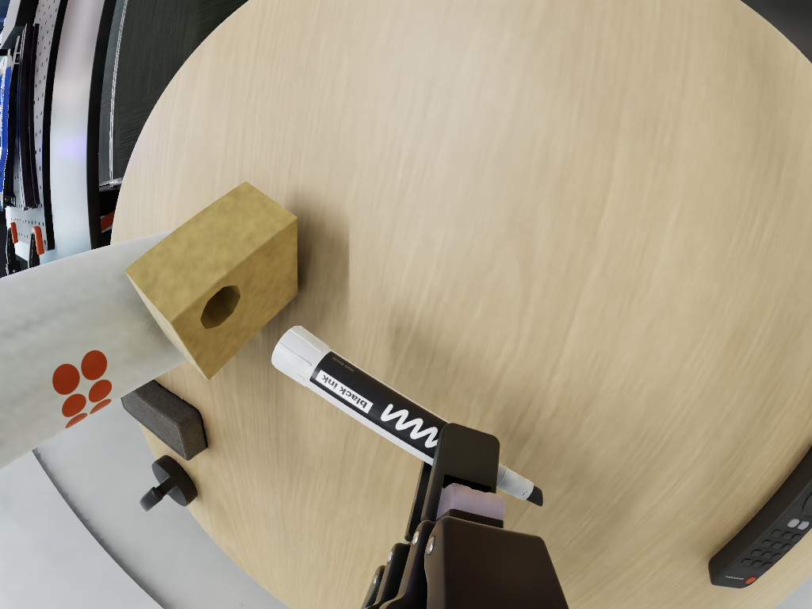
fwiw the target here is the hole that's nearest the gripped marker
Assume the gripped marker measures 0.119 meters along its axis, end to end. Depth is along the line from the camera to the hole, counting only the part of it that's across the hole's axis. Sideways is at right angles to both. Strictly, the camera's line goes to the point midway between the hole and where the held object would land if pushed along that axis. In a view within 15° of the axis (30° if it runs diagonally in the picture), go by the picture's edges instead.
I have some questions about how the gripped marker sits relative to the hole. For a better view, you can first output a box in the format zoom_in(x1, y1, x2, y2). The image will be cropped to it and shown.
zoom_in(150, 210, 470, 530)
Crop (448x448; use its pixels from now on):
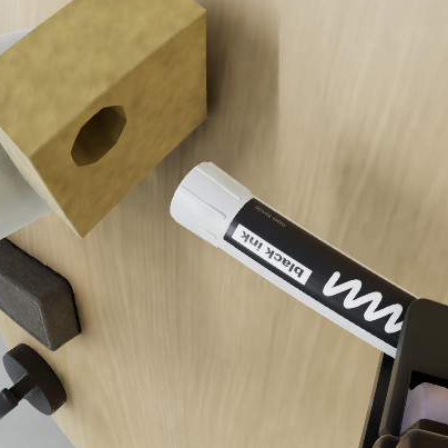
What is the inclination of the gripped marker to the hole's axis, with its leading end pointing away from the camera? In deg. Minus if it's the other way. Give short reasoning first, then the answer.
If it were straight, the gripped marker would be seen about 71° from end-on
It's seen about 69° from end-on
Its back end leans 71 - 69 = 2° closer to the camera, so its leading end points farther from the camera
Final answer: 2
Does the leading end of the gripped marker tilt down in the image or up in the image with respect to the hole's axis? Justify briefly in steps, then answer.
Leading end at (190, 189)
50 mm back along its center line: (338, 287)
If it were straight, that would be at (330, 299)
The difference has a component of 14.6 px up in the image
At about 3.67 px/mm, that's 14.6 / 3.67 = 4.0 mm
Its back end leans asin(4.0 / 50) = 5° that way, so its leading end points down in the image
Final answer: Down
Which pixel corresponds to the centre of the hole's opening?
(99, 136)
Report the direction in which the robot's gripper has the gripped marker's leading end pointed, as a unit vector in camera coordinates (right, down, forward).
[-0.85, -0.50, 0.16]
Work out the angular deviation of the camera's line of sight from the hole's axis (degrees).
60 degrees
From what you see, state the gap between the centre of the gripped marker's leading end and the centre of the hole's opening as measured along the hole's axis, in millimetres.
35.7 mm
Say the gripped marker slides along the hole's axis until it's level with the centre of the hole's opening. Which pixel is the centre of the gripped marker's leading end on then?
(109, 118)
